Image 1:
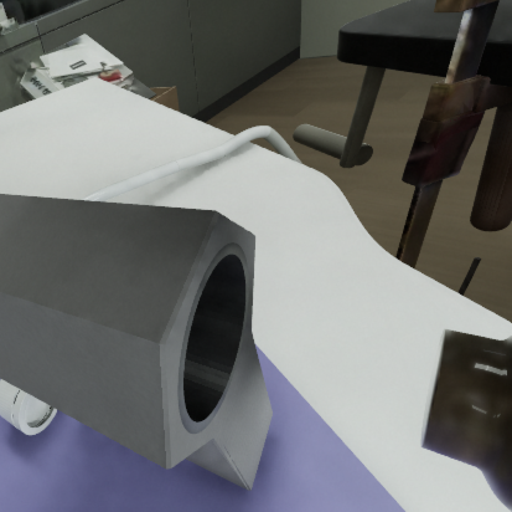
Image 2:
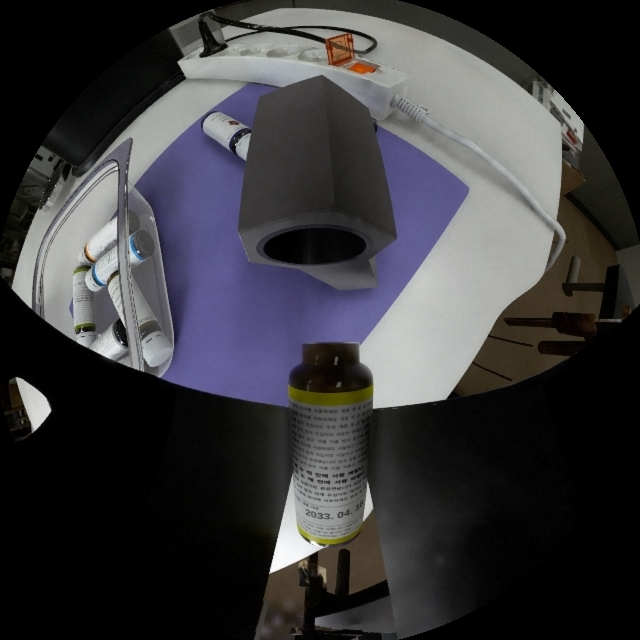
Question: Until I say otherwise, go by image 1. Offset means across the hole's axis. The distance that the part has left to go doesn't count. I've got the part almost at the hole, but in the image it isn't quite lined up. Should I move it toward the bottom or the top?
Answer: bottom
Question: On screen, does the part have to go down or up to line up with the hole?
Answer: Down
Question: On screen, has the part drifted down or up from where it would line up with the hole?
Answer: Up
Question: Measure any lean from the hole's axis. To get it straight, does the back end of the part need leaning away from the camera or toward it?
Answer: Away from the camera
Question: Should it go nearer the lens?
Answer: Yes
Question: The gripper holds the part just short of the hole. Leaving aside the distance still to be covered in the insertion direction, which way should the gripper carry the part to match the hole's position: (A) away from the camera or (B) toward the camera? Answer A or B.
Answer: B
